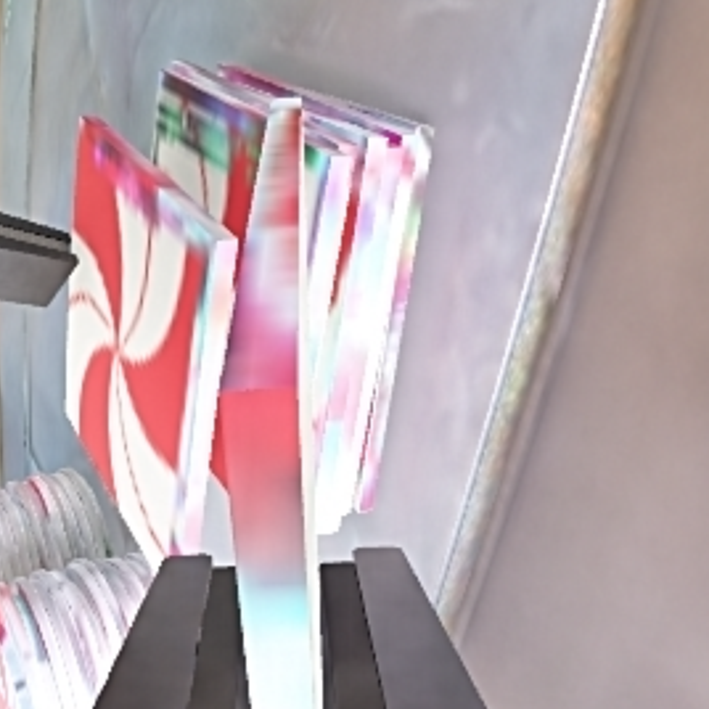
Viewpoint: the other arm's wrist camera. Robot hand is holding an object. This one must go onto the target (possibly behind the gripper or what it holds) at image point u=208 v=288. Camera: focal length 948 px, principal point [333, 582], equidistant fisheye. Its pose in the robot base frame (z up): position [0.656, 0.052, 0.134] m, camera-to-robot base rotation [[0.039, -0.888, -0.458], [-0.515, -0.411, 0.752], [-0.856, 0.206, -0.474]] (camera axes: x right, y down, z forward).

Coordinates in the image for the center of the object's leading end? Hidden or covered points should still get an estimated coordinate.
[137, 345]

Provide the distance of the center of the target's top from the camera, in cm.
25.3 cm

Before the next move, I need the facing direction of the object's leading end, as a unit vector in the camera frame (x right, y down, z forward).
[0.86, -0.20, 0.47]

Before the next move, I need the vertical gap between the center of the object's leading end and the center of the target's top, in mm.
18.4

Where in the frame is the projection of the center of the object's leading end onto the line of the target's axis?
[142, 294]

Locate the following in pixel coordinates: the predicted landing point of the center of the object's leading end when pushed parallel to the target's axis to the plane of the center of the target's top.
[201, 337]

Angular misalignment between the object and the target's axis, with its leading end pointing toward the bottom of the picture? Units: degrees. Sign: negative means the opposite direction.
0

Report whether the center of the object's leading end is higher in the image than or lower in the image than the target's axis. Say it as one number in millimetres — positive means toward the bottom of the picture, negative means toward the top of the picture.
13.1

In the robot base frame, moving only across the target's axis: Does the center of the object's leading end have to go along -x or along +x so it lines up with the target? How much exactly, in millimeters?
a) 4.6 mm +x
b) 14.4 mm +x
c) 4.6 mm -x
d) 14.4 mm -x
b

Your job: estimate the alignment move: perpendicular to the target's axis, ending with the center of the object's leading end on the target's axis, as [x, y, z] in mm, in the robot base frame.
[14.4, -5.1, 0.0]

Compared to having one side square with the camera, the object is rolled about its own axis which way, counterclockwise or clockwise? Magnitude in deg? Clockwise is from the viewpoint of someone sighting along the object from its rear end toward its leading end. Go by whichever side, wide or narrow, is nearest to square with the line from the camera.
29° clockwise

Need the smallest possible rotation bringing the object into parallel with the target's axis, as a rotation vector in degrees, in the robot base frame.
[0, 0, 0]

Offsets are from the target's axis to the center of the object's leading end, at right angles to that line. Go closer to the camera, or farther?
Closer.

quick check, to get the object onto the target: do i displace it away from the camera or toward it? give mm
toward the camera, 8.0 mm
